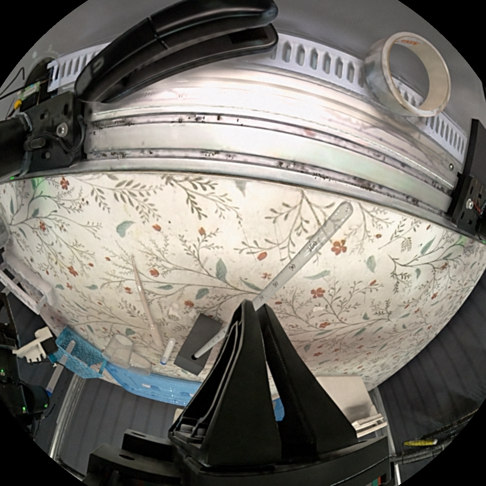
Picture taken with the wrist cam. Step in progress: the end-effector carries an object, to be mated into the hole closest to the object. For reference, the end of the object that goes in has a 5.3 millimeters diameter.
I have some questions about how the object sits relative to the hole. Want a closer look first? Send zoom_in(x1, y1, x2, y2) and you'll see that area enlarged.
zoom_in(150, 300, 250, 400)
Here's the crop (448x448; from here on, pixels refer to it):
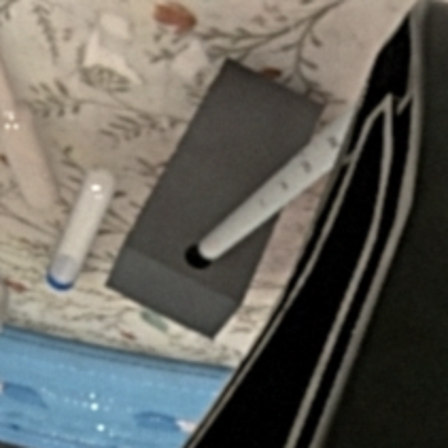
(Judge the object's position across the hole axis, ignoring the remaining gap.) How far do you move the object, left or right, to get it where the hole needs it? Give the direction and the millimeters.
1.0 mm left
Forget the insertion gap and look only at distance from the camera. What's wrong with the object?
Too far from the camera.
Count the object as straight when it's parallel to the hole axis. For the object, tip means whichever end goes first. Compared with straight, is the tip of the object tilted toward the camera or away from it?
The tip is tilted 11° away from the camera.
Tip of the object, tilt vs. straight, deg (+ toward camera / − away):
-11°
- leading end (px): (208, 249)
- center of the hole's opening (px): (198, 256)
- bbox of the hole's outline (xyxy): [184, 244, 212, 269]
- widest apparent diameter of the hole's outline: 29 px
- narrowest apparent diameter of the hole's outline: 24 px
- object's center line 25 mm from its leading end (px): (234, 228)
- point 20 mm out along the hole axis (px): (219, 223)
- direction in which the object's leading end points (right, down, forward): [-0.42, 0.66, 0.63]
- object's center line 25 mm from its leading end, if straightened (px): (235, 206)
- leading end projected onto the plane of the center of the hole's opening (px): (208, 249)
